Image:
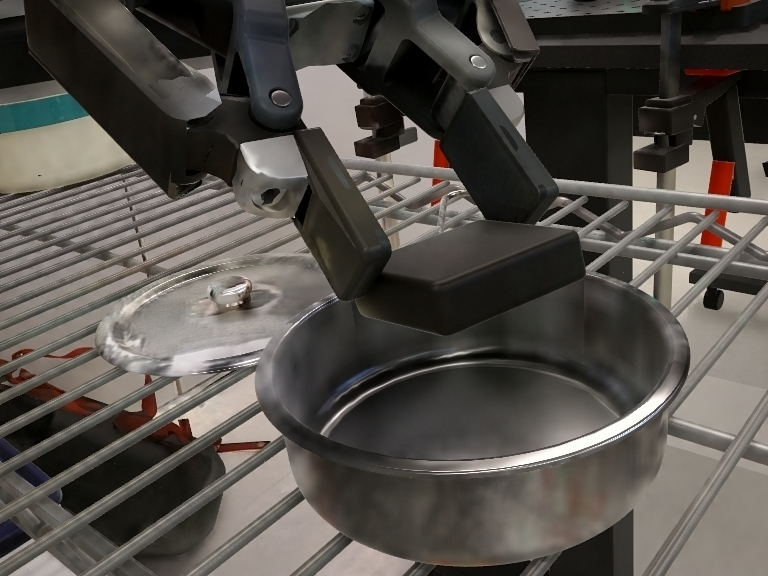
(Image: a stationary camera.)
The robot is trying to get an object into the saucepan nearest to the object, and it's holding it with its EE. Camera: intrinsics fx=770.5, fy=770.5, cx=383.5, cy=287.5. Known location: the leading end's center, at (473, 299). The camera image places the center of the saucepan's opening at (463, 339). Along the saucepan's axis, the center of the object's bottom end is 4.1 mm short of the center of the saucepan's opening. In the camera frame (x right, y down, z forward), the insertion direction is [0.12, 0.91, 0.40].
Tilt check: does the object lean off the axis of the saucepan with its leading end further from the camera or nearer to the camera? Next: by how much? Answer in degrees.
Nearer, 6°
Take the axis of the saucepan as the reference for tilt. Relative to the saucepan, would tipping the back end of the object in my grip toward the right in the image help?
Yes
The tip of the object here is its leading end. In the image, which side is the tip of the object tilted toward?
Right
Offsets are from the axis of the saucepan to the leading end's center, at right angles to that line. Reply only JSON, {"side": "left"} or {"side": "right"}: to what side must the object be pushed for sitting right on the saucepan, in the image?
{"side": "left"}
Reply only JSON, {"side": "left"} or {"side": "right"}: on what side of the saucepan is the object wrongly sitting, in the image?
{"side": "right"}
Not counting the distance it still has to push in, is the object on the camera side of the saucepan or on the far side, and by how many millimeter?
On the far side, 12.7 mm.
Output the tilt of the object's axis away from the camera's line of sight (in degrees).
71°
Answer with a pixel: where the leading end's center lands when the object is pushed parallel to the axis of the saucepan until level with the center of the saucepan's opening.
(474, 314)
